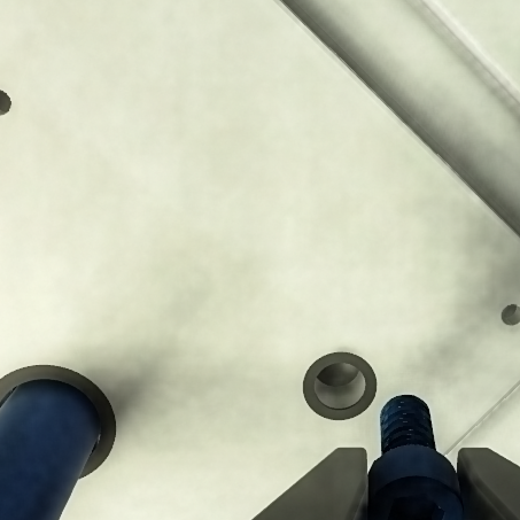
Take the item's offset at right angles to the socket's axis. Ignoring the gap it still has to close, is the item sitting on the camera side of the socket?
No
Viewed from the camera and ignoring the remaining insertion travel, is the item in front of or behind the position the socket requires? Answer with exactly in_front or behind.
behind
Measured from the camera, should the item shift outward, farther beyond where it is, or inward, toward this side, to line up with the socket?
Inward
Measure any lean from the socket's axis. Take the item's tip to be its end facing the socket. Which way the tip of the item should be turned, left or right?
It should be turned to the left.
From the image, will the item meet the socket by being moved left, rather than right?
Yes
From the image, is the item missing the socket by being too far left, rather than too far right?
No
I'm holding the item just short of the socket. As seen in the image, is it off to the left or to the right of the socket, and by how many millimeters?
To the right, 9 mm
